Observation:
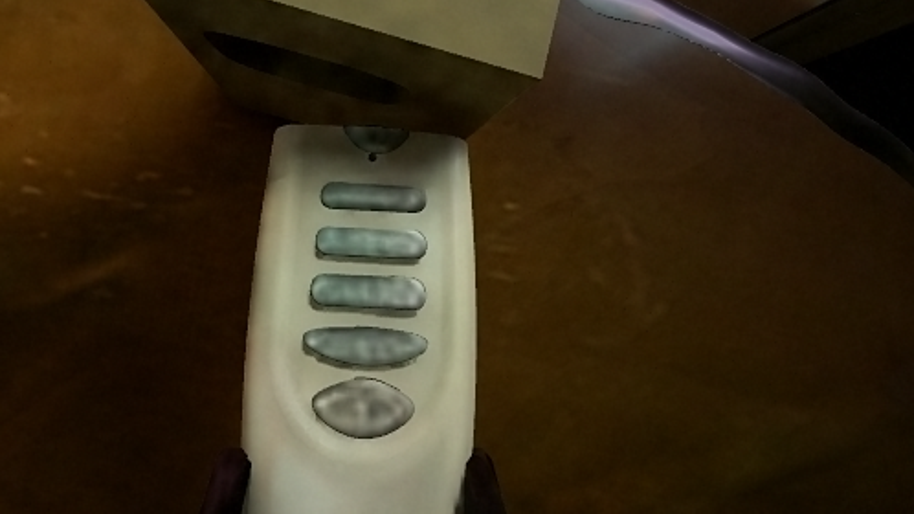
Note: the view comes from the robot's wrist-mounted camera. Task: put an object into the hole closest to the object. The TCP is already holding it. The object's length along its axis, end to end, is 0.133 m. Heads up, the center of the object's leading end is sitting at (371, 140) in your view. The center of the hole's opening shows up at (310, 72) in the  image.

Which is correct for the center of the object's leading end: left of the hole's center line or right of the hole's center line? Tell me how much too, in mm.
Right, 20.0 mm
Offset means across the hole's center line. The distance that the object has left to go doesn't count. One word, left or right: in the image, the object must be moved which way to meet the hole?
left
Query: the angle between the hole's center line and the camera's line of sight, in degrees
74°
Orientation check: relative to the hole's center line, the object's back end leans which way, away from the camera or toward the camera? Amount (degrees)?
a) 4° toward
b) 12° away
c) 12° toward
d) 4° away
c
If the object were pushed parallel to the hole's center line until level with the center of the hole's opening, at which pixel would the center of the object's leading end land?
(384, 92)
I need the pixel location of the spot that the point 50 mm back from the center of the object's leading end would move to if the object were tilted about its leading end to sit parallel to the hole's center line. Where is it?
(319, 331)
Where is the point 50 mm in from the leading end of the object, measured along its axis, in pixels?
(363, 341)
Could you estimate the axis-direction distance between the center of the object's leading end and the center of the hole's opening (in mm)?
13.2 mm
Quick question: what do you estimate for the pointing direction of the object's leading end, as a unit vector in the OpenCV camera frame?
[0.02, -0.96, 0.29]
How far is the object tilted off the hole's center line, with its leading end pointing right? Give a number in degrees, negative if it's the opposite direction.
-11
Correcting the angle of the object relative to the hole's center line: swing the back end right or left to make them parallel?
Left
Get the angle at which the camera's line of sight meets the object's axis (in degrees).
68°
